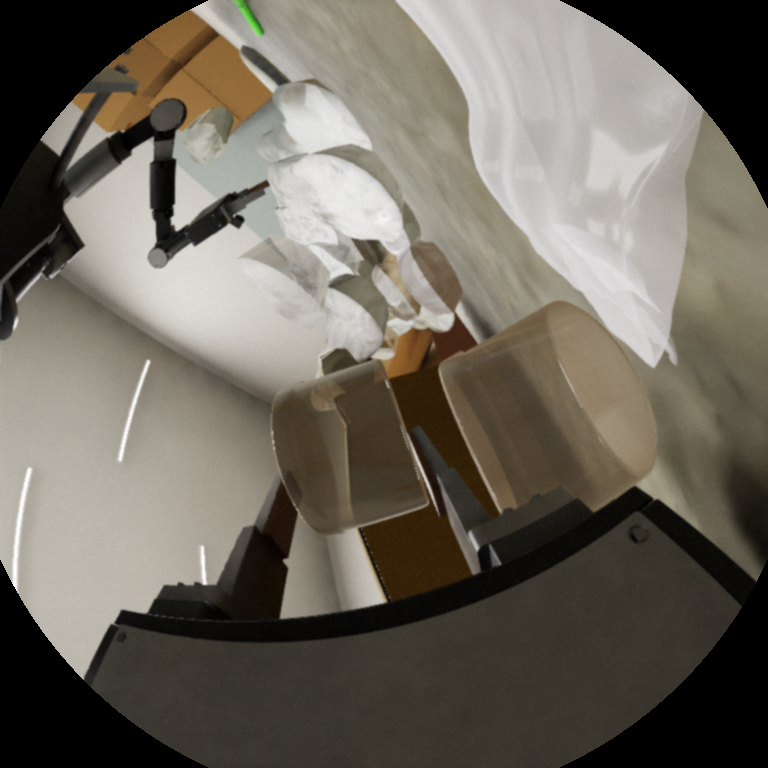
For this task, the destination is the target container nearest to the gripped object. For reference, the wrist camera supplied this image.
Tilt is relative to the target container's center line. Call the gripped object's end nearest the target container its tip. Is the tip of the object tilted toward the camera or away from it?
away

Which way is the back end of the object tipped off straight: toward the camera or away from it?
The back end is tipped toward the camera.

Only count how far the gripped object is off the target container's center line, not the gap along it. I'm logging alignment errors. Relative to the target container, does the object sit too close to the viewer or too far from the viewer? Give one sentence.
It sits too far from the viewer.

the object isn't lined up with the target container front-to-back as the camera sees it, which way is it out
back, away from the camera

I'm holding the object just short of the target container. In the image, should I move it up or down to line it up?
down

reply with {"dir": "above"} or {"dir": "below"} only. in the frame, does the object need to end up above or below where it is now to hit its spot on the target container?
{"dir": "below"}

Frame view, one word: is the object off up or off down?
up

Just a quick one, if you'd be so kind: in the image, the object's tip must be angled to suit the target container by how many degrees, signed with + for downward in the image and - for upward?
-7°
